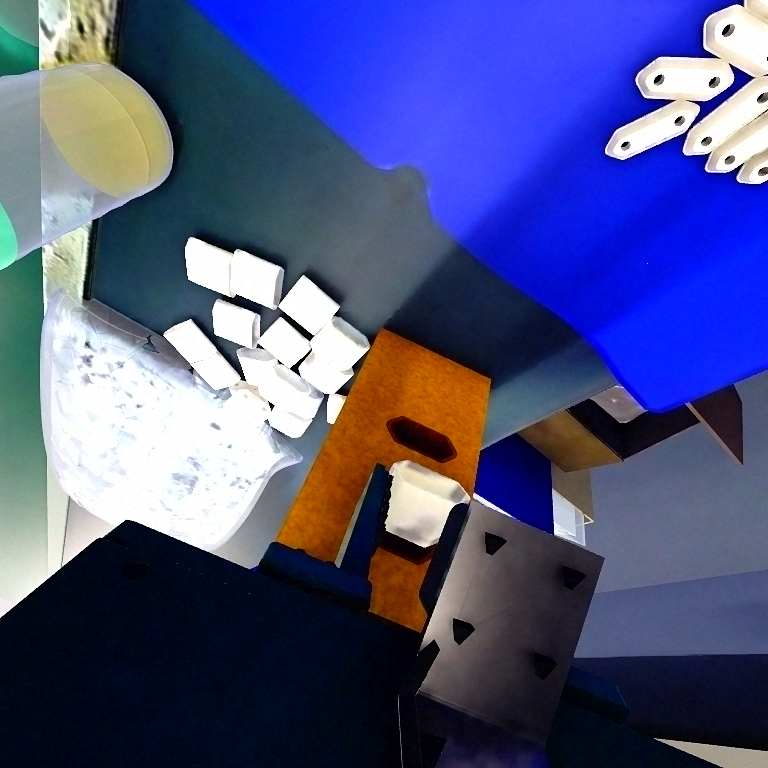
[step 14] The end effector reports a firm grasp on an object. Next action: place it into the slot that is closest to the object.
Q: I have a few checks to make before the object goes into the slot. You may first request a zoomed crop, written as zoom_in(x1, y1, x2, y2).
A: zoom_in(330, 460, 460, 590)
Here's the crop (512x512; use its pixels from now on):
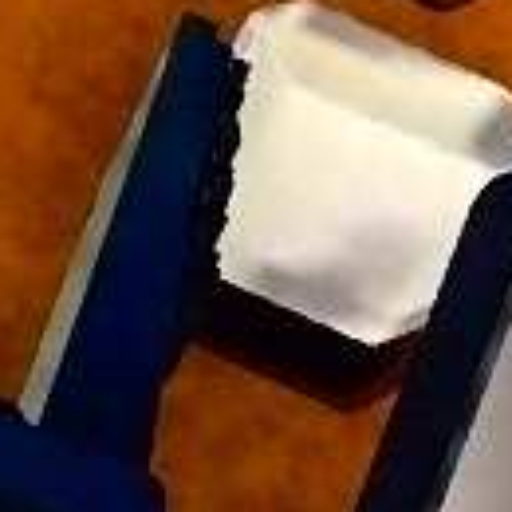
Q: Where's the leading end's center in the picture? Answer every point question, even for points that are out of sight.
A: (285, 259)
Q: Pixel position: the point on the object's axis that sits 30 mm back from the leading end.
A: (396, 93)
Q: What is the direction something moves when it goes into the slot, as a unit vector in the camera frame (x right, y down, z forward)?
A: [-0.32, 0.61, 0.72]
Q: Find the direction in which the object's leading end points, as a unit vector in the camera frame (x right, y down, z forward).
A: [-0.37, 0.77, 0.52]
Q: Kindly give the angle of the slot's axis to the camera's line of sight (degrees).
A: 28 deg
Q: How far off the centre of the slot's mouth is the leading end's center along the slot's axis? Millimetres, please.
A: 10 mm
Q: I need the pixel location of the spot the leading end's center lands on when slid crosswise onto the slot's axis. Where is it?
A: (285, 256)
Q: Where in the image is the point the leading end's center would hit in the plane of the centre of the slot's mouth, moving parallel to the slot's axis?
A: (257, 288)
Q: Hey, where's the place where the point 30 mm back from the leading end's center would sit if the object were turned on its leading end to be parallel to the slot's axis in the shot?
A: (388, 154)
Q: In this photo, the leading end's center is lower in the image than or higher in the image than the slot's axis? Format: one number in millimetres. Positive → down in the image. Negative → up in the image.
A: 0
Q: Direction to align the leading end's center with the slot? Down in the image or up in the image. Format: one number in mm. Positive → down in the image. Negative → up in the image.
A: 0
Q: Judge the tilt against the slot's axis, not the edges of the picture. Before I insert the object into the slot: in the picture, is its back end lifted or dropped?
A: Lifted
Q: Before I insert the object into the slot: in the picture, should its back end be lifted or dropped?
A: Dropped
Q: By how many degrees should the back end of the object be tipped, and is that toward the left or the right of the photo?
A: 4°, toward the left.
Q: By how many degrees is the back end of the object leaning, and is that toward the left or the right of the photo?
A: 4°, toward the right.
